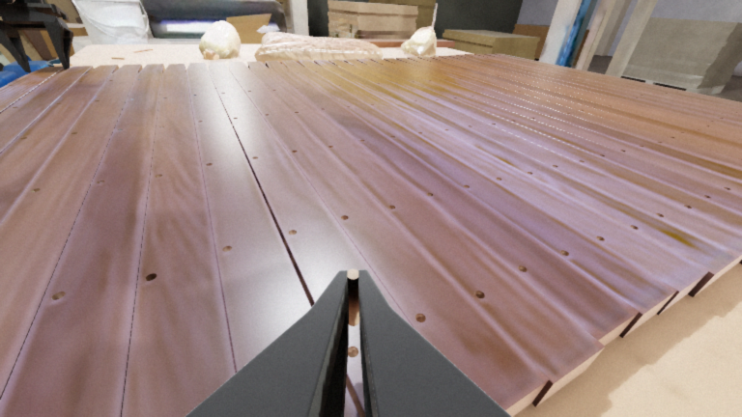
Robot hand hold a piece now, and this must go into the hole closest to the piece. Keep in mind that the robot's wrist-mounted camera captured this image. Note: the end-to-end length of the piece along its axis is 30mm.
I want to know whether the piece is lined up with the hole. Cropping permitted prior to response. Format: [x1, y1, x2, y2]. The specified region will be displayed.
[290, 270, 410, 390]
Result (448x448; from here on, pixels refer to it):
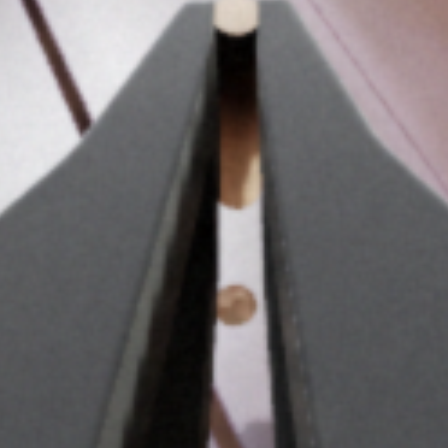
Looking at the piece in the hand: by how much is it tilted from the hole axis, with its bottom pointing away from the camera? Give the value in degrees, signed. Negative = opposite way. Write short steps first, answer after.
If it were straight, the piece would be seen about 35° from end-on
It's seen about 31° from end-on
Its tail end leans 35 - 31 = 4° closer to the camera, so its bottom points farther from the camera
Answer: 4
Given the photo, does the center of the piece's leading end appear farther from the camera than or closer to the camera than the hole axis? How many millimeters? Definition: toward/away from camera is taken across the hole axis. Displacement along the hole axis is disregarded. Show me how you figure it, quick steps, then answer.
Bottom at (236, 189), hole at (234, 305)
Gap along the axis ≈ 21.9 mm
Pushed straight in, it lands at (233, 300)
Its miss has a component of 4.3 px farther from the camera
Scale that way ≈ 7.8 px/mm
Offset = 4.3 / 7.8 = 0.6 mm
Answer: 0.6 mm farther
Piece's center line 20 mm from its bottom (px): (236, 79)
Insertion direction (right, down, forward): [-0.05, 0.83, 0.56]
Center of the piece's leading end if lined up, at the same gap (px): (238, 194)
